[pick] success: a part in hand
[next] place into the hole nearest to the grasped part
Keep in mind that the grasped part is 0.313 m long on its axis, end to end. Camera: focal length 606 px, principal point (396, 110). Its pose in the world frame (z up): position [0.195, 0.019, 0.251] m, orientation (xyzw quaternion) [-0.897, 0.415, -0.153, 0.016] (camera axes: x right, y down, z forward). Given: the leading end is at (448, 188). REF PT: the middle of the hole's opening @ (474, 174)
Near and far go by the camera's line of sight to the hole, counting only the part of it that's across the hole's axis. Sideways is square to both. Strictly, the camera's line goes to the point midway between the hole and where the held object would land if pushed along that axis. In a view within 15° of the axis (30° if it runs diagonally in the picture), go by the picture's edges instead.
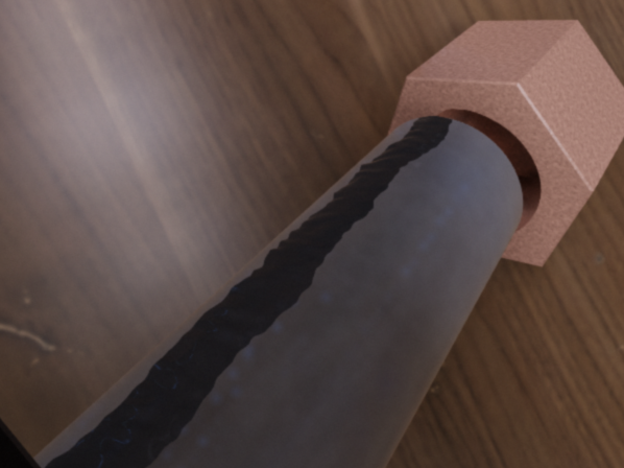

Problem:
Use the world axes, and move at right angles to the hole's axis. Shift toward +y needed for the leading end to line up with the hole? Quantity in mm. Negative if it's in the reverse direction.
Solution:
-6

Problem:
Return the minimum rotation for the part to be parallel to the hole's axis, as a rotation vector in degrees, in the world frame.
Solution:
[-1, -7, 0]

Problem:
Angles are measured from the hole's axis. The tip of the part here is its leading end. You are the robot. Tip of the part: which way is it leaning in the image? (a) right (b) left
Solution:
b

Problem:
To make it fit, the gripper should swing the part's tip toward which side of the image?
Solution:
Right

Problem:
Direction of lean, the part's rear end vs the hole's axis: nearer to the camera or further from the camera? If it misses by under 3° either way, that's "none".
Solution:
nearer

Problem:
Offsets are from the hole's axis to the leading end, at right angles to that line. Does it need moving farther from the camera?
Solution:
Yes.

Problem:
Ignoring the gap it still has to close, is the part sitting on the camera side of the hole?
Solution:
Yes

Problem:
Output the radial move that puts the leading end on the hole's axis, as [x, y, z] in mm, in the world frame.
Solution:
[-7.8, -5.7, -12.0]

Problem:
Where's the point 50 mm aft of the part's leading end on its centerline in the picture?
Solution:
(360, 298)

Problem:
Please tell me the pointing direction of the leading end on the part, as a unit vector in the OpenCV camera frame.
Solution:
[0.46, -0.39, 0.80]

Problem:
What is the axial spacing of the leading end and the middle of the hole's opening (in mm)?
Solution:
28 mm

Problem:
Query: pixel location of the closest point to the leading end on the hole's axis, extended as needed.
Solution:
(433, 221)

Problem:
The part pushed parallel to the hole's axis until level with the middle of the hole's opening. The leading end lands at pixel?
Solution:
(489, 141)

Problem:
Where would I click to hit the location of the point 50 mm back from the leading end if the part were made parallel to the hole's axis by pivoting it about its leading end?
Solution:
(345, 304)
